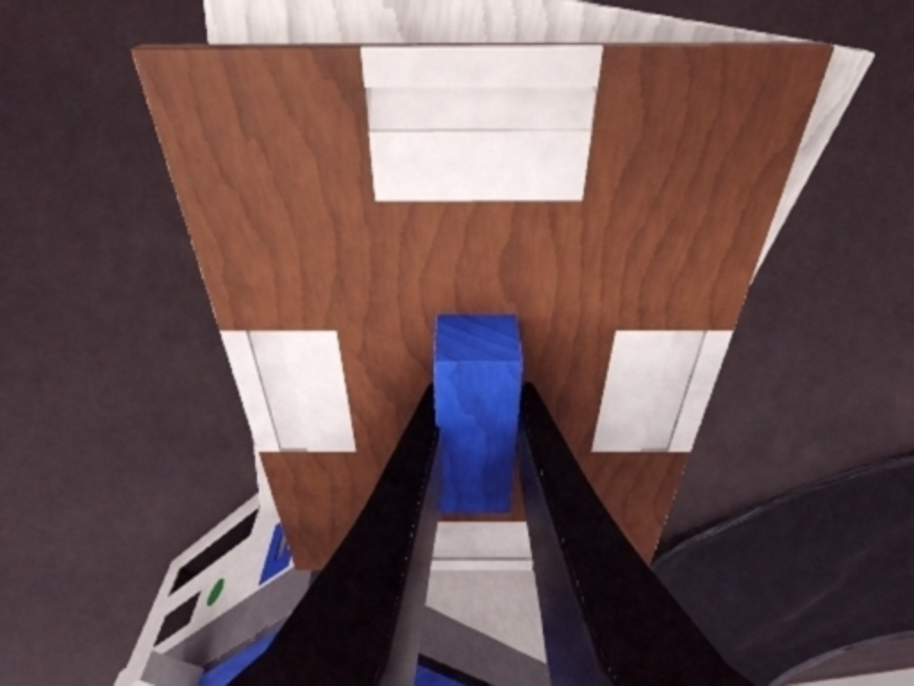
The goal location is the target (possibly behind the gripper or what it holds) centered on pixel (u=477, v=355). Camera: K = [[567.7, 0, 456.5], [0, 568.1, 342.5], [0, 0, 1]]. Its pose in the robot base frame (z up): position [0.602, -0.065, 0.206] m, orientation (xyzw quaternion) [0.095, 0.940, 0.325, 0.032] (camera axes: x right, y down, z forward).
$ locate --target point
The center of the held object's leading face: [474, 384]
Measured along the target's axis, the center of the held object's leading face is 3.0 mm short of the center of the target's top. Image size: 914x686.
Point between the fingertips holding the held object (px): [474, 400]

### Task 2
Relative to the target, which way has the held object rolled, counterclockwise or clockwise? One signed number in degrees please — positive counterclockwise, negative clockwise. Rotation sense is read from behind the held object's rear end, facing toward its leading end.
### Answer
8

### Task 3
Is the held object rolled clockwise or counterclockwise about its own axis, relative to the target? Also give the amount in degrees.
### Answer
Counterclockwise, 8°

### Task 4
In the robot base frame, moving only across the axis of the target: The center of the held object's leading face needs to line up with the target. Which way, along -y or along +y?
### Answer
-y
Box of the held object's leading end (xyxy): [141, 41, 822, 559]
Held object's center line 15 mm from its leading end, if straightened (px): [476, 433]

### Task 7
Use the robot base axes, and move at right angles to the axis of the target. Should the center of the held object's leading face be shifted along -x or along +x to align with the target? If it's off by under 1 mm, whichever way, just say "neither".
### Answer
-x

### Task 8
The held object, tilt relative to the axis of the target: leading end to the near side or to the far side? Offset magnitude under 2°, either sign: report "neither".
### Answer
neither
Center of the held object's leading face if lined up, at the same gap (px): [478, 363]

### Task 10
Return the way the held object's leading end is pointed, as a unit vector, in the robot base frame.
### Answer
[0.00, 0.02, -1.00]

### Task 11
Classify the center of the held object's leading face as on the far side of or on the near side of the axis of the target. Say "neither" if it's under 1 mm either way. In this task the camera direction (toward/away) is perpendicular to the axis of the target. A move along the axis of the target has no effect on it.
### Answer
Far side
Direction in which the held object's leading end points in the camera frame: [0.00, -0.60, 0.80]

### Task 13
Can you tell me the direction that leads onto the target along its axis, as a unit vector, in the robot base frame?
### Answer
[0.00, 0.00, -1.00]
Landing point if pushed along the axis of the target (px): [474, 375]
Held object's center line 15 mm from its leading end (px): [475, 432]
